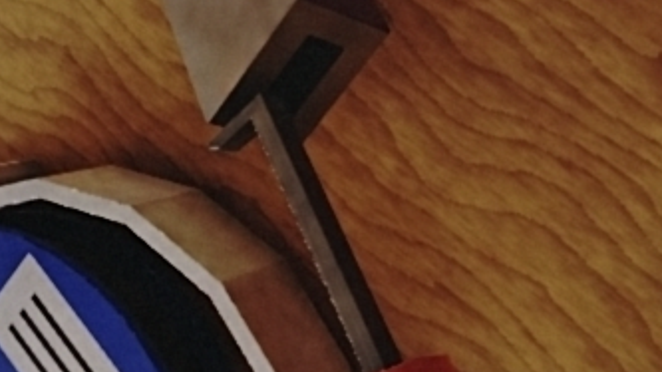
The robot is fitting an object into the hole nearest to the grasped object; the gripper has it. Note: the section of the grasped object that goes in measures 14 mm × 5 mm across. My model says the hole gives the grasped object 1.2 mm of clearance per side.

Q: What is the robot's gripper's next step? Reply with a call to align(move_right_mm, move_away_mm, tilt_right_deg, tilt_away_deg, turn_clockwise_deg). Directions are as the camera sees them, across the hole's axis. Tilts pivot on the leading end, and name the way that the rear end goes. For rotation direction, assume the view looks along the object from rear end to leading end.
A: align(10.8, -1.8, -2, -15, -6)

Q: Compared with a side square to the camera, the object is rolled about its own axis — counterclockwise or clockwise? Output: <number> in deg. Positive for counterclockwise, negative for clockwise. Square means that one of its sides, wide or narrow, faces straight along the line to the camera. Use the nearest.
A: 36

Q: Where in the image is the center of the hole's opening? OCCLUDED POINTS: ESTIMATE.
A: (298, 79)

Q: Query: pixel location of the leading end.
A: (242, 119)

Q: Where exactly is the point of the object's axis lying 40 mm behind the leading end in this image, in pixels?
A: (339, 337)

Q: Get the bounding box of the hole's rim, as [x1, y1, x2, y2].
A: [253, 34, 345, 120]

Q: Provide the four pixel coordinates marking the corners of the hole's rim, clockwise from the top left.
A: (308, 34), (345, 48), (289, 120), (253, 109)

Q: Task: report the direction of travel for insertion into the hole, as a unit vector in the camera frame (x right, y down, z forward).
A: [-0.34, -0.75, 0.56]

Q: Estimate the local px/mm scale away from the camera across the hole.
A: 4.4

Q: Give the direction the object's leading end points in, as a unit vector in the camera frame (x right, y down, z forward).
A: [-0.41, -0.85, 0.33]

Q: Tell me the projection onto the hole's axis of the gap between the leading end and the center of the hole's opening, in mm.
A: 1.7 mm

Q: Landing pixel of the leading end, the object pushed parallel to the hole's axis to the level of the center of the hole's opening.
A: (240, 111)
